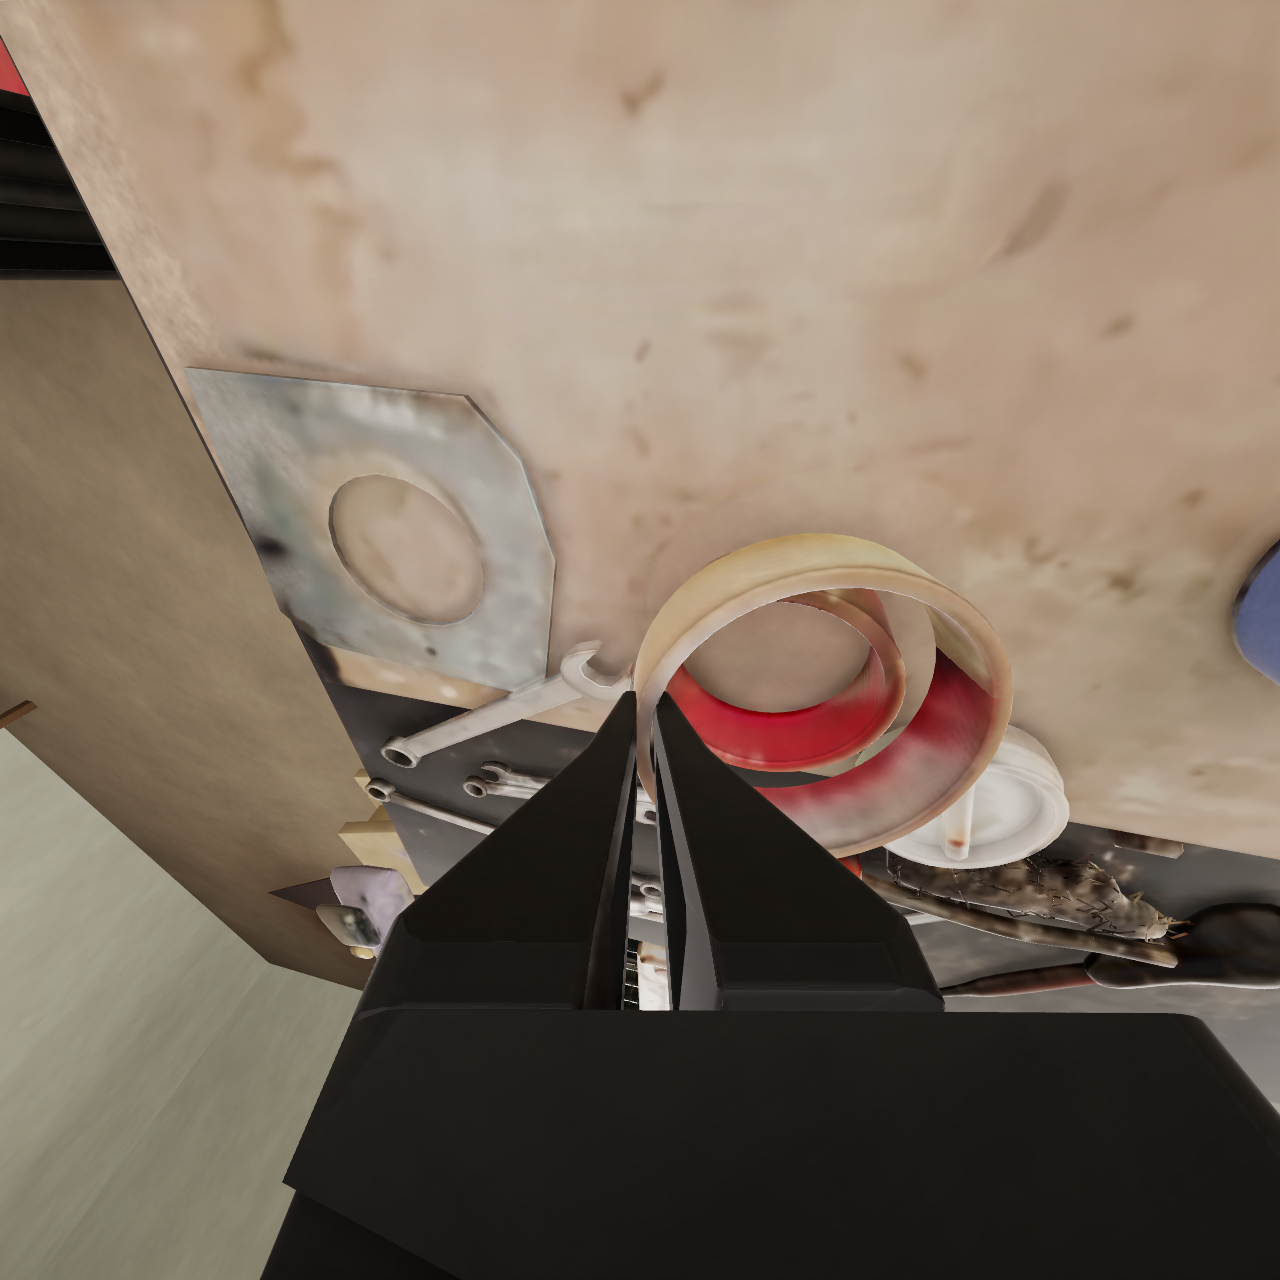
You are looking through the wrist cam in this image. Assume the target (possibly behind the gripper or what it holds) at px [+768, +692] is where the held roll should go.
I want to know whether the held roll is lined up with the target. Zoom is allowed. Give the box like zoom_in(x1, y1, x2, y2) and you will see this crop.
zoom_in(610, 390, 1160, 940)
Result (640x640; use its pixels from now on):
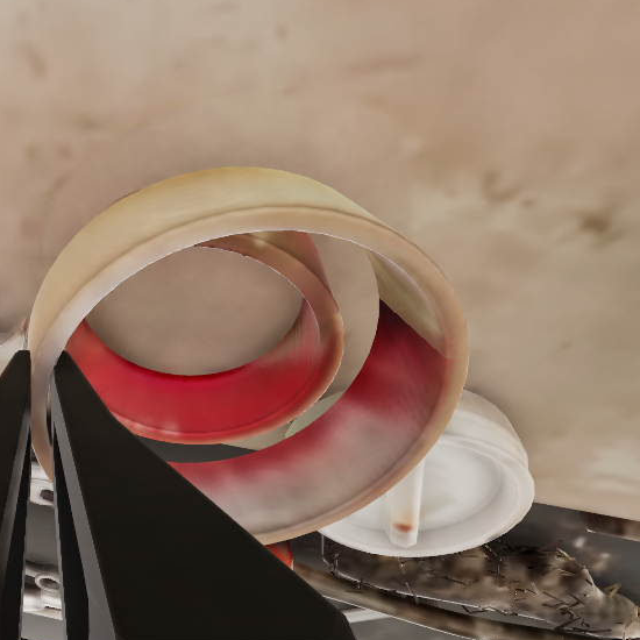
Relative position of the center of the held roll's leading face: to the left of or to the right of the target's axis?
Right
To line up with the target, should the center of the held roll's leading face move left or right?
Left
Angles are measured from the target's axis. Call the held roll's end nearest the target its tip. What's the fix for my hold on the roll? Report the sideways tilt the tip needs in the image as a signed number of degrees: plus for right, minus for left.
13°
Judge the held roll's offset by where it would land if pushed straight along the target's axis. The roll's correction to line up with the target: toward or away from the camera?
Away
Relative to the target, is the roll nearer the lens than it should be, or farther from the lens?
Nearer
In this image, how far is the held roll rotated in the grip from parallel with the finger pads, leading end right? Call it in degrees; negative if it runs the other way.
0
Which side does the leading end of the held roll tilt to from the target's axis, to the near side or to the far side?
Far side
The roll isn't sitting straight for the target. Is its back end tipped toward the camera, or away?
Toward
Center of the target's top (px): [184, 352]
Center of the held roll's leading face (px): [208, 344]
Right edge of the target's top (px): [345, 354]
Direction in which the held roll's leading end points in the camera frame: [0.01, -0.48, 0.88]
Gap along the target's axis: 16.2 mm
